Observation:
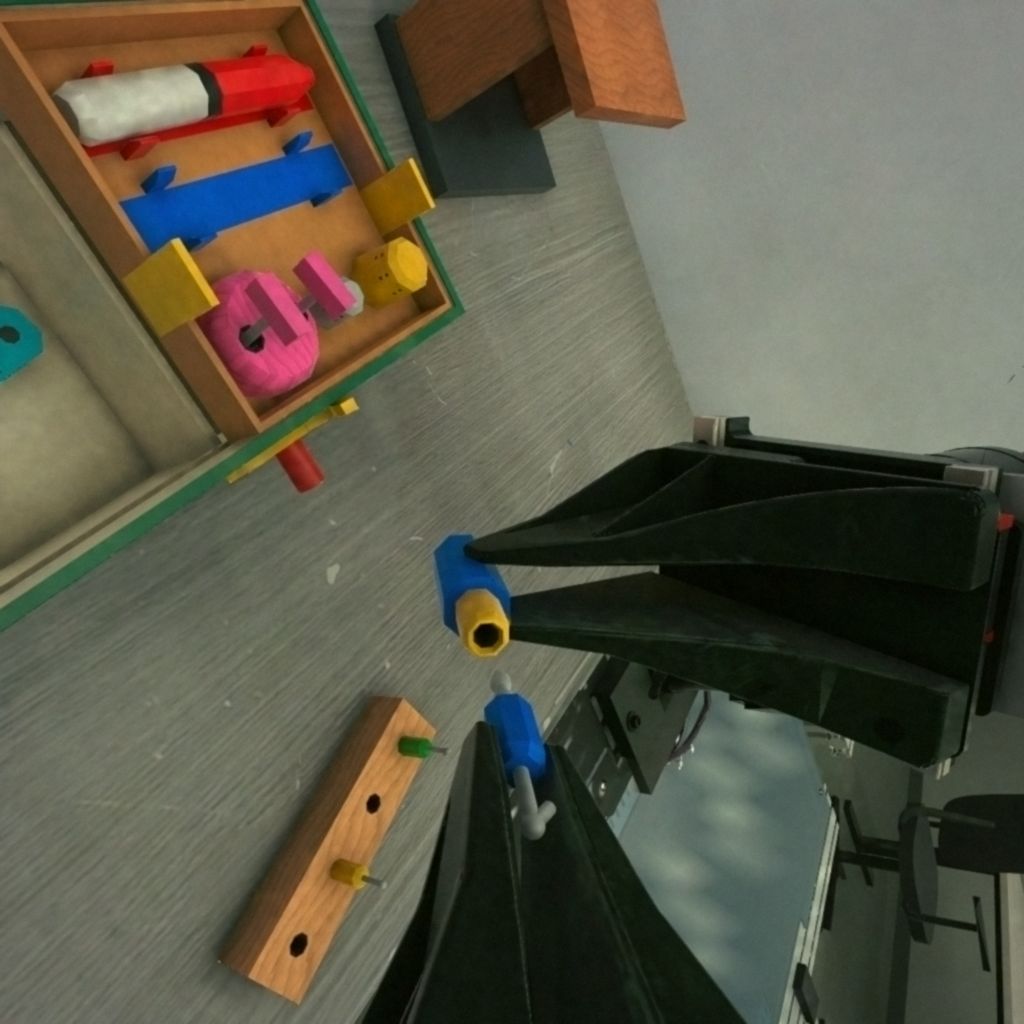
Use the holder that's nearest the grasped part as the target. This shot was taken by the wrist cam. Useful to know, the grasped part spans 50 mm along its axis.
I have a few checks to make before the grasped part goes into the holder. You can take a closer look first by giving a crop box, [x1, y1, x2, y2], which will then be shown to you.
[400, 610, 570, 780]
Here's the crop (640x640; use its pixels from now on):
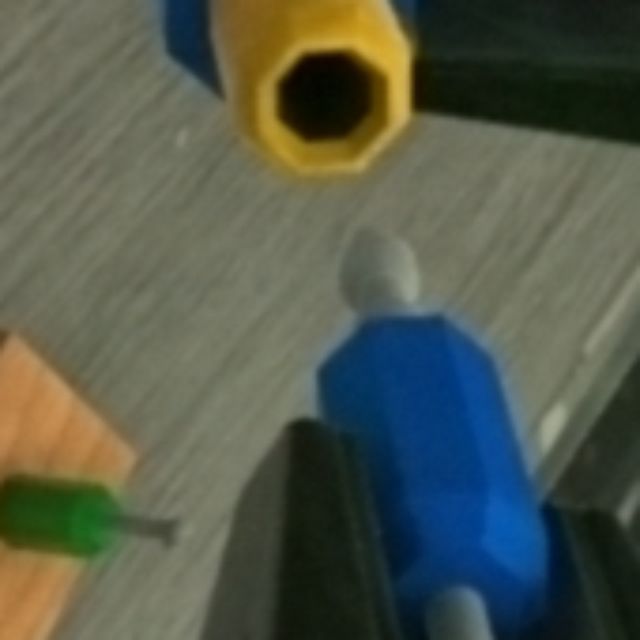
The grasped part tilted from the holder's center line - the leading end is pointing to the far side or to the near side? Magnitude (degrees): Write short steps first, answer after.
Leading end at (368, 235)
30 mm back along its center line: (438, 543)
If it were straight, that would be at (450, 548)
The difference has a component of 7.6 px to the near side
At about 18.81 px/mm, that's 7.6 / 18.81 = 0.4 mm
Its back end leans asin(0.4 / 30) = 1° that way, so its leading end points to the far side
Final answer: Far side, 1°
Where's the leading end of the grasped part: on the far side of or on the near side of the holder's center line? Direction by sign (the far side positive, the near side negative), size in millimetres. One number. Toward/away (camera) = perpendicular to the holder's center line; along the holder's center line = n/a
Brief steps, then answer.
Leading end at (368, 235), holder at (327, 104)
Gap along the axis ≈ 11.4 mm
Pushed straight in, it lands at (345, 147)
Its miss has a component of 45.4 px to the far side
Scale that way ≈ 14.85 px/mm
Offset = 45.4 / 14.85 = 3.1 mm
Final answer: 3.1
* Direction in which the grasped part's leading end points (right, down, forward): [-0.13, -0.24, 0.96]
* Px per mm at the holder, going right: 16.4
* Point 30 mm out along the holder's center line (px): (393, 363)
